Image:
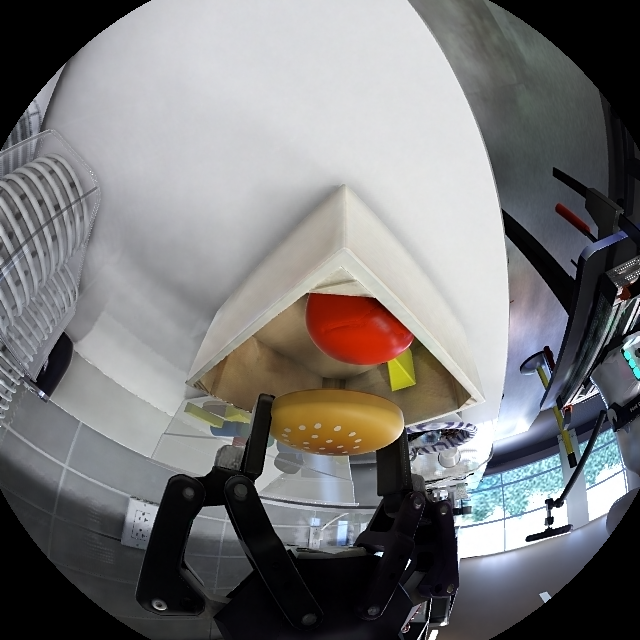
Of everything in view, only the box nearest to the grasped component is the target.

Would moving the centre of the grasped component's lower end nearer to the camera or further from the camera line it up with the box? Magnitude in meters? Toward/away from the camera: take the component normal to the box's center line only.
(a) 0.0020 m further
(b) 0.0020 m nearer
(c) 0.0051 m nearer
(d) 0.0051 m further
d
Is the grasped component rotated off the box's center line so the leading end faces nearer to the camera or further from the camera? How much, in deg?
1.0° further
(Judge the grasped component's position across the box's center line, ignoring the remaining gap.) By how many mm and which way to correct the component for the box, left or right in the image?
1.0 mm left
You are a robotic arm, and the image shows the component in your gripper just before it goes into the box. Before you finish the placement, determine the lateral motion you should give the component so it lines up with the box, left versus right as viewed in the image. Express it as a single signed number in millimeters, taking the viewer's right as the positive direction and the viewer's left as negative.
-1.0 mm
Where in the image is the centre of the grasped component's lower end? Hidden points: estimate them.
(334, 417)
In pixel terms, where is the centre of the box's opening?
(333, 402)
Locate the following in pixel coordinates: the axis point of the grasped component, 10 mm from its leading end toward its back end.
(333, 435)
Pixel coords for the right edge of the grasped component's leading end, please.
(399, 418)
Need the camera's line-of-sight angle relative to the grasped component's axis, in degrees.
68.7
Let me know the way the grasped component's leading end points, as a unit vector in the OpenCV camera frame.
[0.08, -0.72, 0.69]
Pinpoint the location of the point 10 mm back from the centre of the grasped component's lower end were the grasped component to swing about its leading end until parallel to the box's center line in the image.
(332, 436)
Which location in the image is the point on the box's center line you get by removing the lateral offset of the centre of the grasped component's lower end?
(332, 420)
